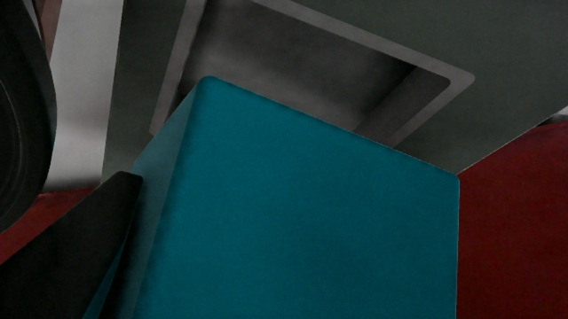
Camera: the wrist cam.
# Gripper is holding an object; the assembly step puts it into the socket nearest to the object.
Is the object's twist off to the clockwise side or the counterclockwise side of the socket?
clockwise

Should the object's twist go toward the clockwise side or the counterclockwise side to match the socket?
counterclockwise

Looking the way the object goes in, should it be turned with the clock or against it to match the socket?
Against it

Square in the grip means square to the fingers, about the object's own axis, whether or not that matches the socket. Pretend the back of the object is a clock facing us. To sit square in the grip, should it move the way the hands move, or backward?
It should move backward, 7°.

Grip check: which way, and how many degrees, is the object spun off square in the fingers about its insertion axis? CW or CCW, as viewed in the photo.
CW 7°

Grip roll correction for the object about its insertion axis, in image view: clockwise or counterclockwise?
counterclockwise

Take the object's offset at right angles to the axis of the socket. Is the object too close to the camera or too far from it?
Too close

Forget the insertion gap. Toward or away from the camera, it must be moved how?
Away from the camera

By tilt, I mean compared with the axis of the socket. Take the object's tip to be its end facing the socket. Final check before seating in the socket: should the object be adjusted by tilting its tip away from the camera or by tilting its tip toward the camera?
It should be adjusted by tilting its tip 11° away from the camera.

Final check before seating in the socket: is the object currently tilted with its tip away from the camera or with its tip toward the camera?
It is tilted with its tip 11° toward the camera.

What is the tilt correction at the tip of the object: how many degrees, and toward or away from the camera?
11° away from the camera
